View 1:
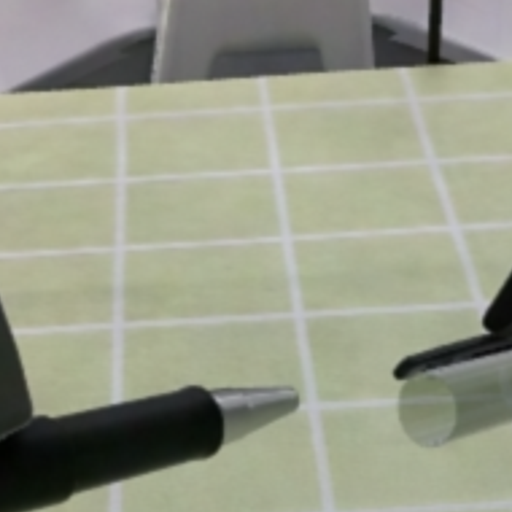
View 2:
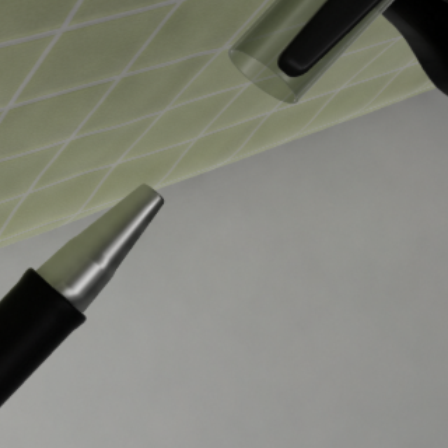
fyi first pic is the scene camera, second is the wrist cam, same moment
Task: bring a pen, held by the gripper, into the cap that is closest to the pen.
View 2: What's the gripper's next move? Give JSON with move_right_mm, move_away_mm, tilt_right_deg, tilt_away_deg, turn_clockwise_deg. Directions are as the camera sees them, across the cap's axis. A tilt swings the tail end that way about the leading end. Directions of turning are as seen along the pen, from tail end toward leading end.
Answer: {"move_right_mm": -0.1, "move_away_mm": 7.5, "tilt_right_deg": 0, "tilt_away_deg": 0, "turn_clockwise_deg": 0}
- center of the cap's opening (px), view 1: [427, 410]
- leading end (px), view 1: [291, 399]
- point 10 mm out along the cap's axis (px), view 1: [377, 424]
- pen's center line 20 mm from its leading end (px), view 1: [169, 429]
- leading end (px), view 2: [154, 191]
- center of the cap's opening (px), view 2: [261, 76]
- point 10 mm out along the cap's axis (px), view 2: [201, 141]
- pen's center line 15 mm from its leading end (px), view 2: [61, 289]
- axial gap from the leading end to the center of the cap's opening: 19 mm
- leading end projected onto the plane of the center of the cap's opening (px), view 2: [274, 63]
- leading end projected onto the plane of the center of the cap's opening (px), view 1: [388, 375]
